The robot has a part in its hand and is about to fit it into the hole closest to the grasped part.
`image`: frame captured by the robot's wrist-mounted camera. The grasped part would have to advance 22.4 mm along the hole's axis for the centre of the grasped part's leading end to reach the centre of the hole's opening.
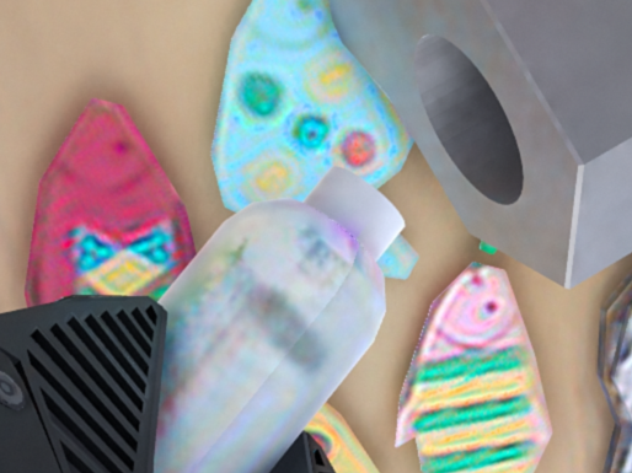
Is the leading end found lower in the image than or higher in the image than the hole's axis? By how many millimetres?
Lower, 3 mm
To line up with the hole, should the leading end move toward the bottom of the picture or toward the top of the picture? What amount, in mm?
Up, 3 mm
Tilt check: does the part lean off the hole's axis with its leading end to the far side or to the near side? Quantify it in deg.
Far side, 1°
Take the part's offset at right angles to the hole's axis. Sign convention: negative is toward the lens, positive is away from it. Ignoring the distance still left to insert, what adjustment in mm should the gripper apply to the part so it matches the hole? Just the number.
4
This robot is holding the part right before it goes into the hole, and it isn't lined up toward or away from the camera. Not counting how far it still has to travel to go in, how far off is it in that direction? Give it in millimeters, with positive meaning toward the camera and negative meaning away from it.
+4 mm
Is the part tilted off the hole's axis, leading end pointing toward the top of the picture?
Yes
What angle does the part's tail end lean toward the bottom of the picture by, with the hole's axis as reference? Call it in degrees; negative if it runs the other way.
+21
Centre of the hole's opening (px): (466, 121)
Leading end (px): (367, 197)
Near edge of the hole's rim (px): (499, 102)
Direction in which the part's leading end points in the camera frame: [0.63, -0.77, 0.10]
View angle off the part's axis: 76°
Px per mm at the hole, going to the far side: 2.2
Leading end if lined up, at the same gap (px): (353, 185)
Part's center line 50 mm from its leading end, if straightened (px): (98, 349)
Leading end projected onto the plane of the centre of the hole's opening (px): (481, 132)
